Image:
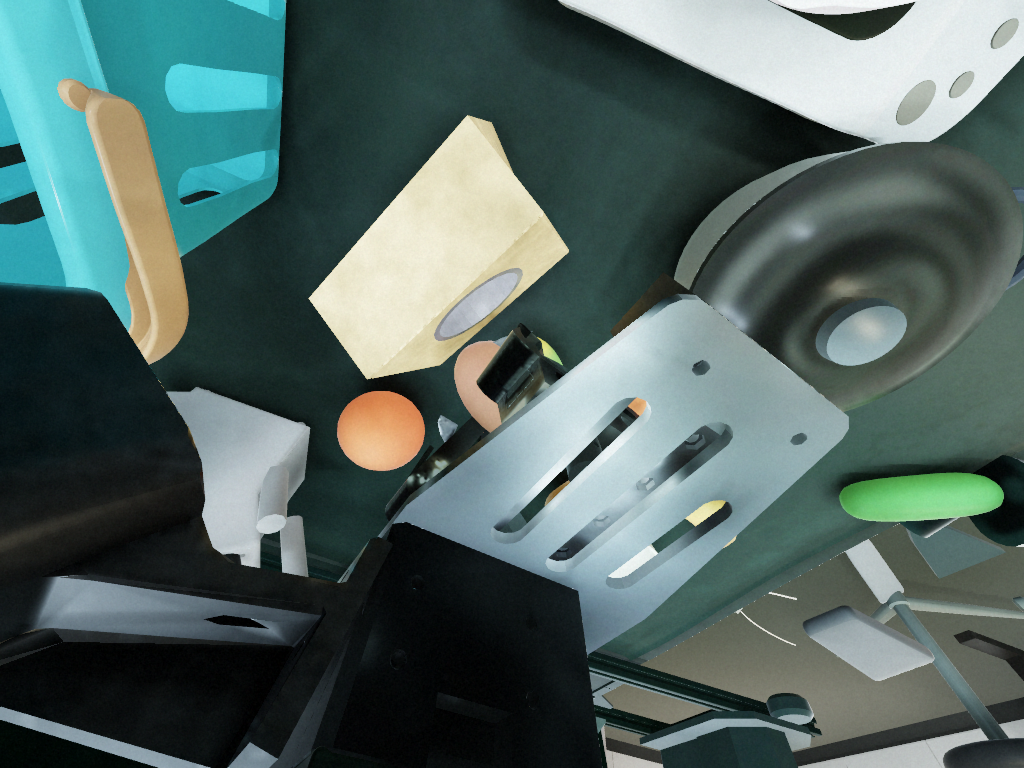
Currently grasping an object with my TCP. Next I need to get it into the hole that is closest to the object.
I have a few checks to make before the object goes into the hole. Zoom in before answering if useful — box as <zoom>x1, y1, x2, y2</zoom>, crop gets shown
<zoom>330, 210, 580, 460</zoom>
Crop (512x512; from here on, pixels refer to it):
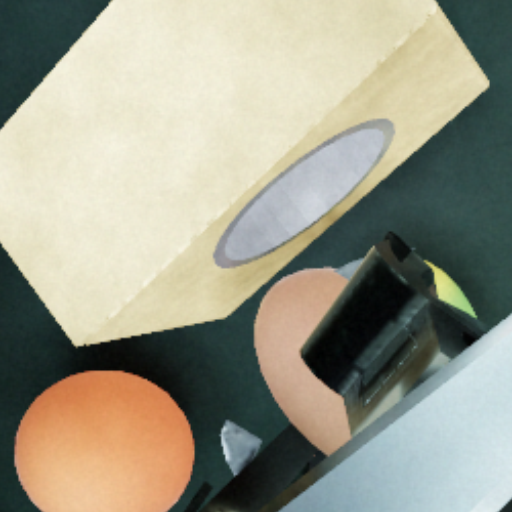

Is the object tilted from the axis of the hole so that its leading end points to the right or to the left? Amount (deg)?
Left, 12 deg

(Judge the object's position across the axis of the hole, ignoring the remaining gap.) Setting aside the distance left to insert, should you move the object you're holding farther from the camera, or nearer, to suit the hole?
Nearer

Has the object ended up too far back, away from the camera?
Yes

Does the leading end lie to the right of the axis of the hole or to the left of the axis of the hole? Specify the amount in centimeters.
Left, 1.9 cm

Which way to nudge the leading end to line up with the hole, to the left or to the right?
Right
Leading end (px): (271, 290)
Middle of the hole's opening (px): (305, 197)
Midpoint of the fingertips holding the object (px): (388, 362)
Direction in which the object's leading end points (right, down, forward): [-0.75, -0.65, 0.11]
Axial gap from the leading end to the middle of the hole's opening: 1.0 cm
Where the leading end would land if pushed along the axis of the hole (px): (246, 257)
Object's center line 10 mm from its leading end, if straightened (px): (296, 324)
